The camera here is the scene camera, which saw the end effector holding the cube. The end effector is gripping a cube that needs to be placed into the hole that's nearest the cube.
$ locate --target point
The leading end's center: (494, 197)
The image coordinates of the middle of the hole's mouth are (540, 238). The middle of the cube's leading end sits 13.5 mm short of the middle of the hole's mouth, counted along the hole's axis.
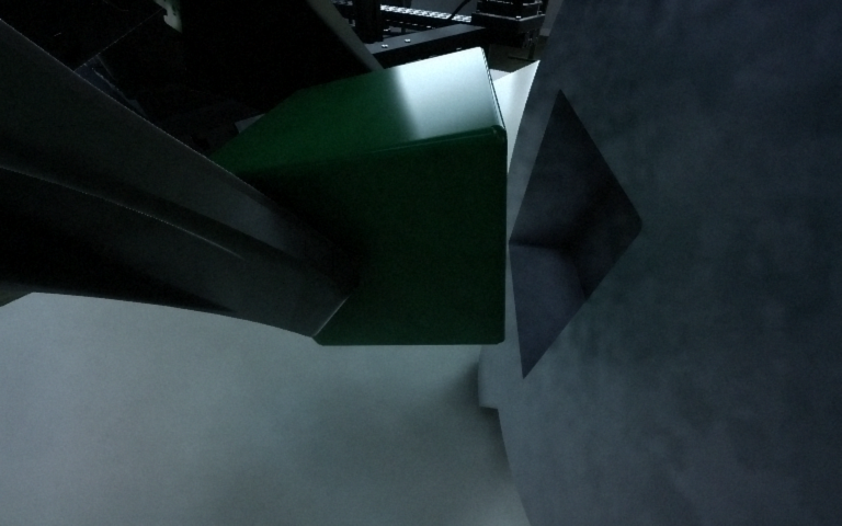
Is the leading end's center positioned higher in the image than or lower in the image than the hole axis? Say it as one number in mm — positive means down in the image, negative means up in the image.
-8.9

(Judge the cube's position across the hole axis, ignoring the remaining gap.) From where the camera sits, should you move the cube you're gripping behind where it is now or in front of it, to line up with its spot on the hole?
Behind

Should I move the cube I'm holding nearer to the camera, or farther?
I should move it farther.

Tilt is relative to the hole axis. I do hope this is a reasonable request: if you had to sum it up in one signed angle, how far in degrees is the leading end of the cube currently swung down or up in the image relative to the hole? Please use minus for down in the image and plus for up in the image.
+11°

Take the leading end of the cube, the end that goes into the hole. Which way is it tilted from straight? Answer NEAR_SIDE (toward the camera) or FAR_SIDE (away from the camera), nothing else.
NEAR_SIDE

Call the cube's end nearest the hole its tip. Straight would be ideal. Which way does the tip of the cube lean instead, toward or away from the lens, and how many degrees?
Toward the lens, 6°

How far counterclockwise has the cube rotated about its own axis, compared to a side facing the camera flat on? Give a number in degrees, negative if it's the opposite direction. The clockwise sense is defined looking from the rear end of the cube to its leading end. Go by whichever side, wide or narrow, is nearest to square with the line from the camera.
-34

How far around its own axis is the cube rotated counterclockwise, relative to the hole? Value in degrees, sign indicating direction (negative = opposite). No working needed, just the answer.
1

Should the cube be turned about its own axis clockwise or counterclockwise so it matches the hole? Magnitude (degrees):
clockwise, 1°
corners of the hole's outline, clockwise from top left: (559, 87), (645, 225), (522, 380), (508, 242)
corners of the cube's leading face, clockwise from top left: (483, 44), (509, 129), (505, 346), (490, 217)
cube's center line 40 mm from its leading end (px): (338, 215)
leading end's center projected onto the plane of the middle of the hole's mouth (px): (554, 201)
